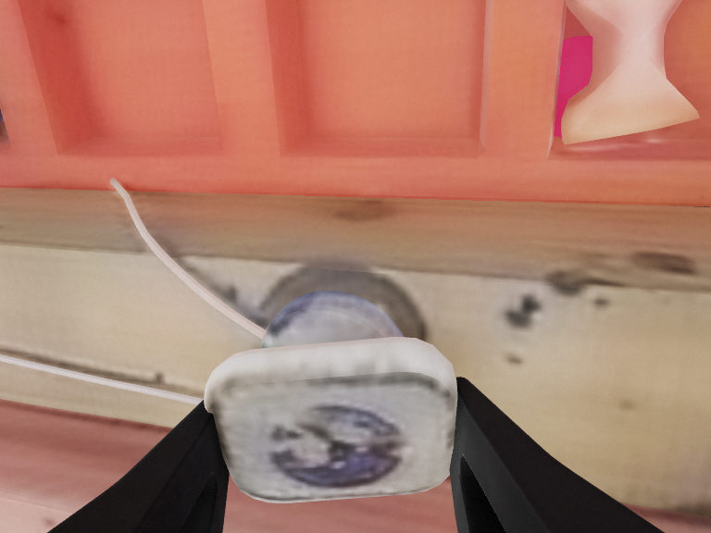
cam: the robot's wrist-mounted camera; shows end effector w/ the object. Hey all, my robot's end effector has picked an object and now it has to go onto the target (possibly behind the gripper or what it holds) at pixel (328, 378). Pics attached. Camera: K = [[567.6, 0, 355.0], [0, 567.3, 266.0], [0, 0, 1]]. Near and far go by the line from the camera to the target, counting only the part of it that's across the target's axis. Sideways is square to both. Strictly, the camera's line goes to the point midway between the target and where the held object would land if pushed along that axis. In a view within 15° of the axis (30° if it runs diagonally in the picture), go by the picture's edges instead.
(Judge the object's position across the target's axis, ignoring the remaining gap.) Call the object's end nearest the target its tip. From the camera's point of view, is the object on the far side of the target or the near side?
The near side

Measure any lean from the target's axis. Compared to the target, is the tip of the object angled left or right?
Left.

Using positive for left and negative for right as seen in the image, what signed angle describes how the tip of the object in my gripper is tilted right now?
18°

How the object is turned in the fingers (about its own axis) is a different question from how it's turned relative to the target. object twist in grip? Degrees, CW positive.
-6°

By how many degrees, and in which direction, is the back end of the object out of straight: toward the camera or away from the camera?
7°, away from the camera

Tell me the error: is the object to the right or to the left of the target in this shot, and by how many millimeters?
To the right, 3.8 millimeters
